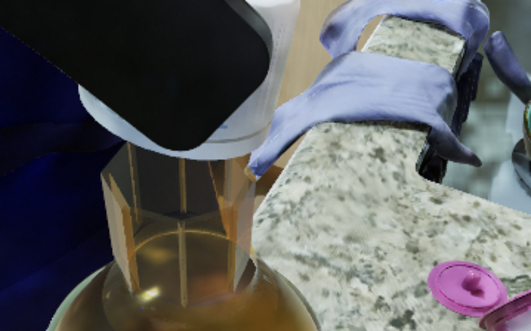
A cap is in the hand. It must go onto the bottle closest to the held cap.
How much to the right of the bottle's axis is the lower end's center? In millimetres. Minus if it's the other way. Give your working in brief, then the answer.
Lower end at (179, 105), bottle at (181, 174)
Gap along the axis ≈ 13.4 mm
Pushed straight on, it lands at (181, 166)
Its miss has a component of 0.9 px to the right
Scale that way ≈ 5.73 px/mm
Offset = 0.9 / 5.73 = 0.2 mm
Answer: 0.2
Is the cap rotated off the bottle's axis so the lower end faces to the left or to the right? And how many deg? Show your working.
Lower end at (179, 105)
10 mm back along its center line: (187, 50)
If it were straight, that would be at (177, 51)
The difference has a component of 10.0 px to the right
At about 6.64 px/mm, that's 10.0 / 6.64 = 1.5 mm
Its top leans asin(1.5 / 10) = 9° that way, so its lower end points to the left
Answer: left, 9°
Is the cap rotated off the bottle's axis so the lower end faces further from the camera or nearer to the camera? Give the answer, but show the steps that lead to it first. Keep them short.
If it were straight, the cap would be seen about 56° from end-on
It's seen about 60° from end-on
Its top leans 60 - 56 = 4° further from the camera, so its lower end points nearer to the camera
Answer: nearer
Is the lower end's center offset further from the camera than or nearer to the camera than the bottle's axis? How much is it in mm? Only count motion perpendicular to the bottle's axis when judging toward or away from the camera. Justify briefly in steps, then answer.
Lower end at (179, 105), bottle at (181, 174)
Gap along the axis ≈ 13.4 mm
Pushed straight on, it lands at (181, 166)
Its miss has a component of 8.0 px further from the camera
Scale that way ≈ 3.51 px/mm
Offset = 8.0 / 3.51 = 2.3 mm
Answer: further, 2.3 mm
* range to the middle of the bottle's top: 12.1 cm
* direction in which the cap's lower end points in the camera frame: [-0.34, 0.72, 0.61]
